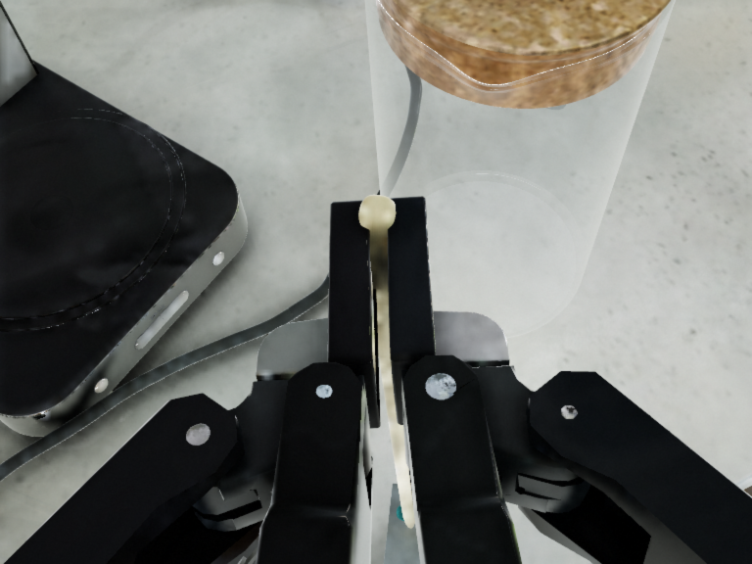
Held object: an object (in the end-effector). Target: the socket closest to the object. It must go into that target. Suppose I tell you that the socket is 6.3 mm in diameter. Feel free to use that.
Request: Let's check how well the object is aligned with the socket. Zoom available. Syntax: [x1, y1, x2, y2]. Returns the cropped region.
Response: [360, 464, 460, 564]
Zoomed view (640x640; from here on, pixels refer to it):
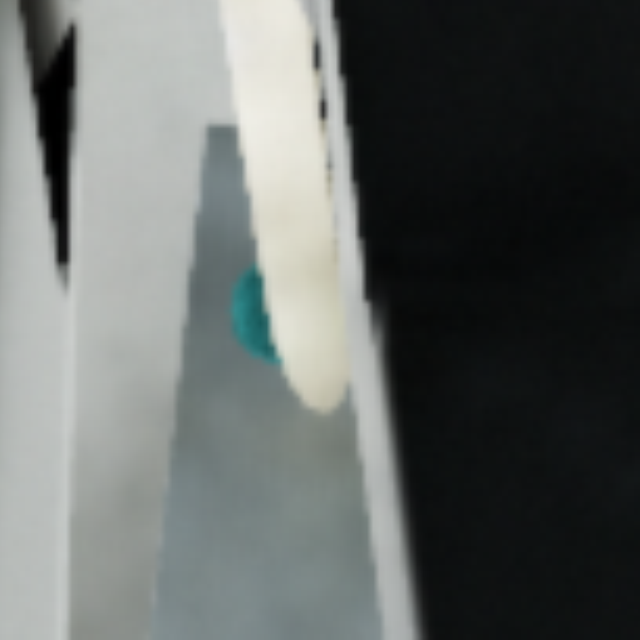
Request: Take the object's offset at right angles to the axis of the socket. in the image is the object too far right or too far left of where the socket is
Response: too far right
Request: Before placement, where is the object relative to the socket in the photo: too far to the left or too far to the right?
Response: It's too far to the right.
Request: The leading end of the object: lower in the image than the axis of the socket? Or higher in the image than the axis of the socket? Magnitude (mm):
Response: lower, 6 mm
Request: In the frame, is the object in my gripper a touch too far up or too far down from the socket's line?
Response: down
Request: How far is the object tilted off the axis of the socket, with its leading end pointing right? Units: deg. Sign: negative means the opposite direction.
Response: 1
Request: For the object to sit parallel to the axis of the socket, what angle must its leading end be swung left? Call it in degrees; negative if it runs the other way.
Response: 1
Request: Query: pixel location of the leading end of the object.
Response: [322, 393]
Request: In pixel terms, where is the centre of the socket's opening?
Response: [284, 310]
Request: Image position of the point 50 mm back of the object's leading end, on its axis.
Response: [297, 164]
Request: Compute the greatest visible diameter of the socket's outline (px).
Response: 101 px
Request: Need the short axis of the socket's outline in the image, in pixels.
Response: 99 px
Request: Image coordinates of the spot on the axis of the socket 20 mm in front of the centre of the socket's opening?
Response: [279, 220]
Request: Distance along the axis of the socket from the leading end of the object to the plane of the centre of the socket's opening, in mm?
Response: 3 mm
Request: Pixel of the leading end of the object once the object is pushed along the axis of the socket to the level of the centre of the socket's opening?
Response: [322, 406]
